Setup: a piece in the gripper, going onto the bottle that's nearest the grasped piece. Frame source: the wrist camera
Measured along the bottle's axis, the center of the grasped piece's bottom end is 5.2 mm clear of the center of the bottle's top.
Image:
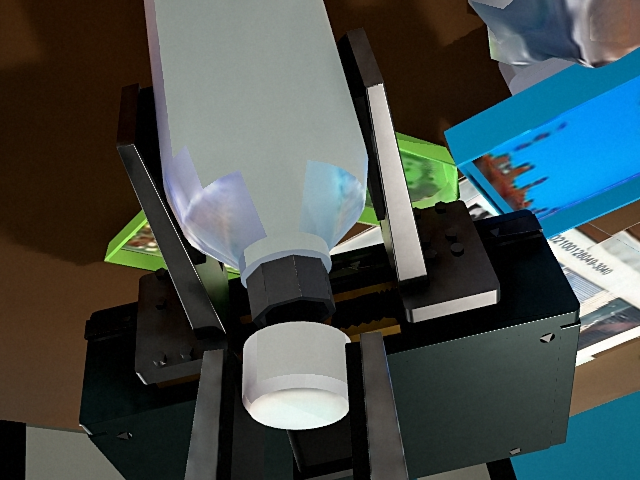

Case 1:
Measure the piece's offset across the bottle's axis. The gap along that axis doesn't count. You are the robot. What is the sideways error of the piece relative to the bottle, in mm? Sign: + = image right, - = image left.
-0.7 mm
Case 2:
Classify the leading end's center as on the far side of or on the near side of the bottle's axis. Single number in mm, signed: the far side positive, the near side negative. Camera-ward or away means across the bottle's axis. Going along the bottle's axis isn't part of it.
4.8
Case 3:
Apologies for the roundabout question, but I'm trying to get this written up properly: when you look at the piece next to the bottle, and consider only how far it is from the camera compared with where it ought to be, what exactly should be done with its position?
Move it closer to the camera
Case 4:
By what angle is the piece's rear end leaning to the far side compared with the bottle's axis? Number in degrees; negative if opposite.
-8
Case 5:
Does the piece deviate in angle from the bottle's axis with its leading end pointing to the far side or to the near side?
Far side
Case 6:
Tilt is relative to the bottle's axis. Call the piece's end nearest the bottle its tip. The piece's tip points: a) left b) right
b
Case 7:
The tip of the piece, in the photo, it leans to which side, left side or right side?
right
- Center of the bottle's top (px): (294, 316)
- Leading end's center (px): (297, 349)
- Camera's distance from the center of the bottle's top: 14.2 cm
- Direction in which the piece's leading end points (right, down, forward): [-0.04, -0.79, 0.61]
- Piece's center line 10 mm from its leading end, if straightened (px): (306, 396)
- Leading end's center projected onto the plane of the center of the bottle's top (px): (293, 326)
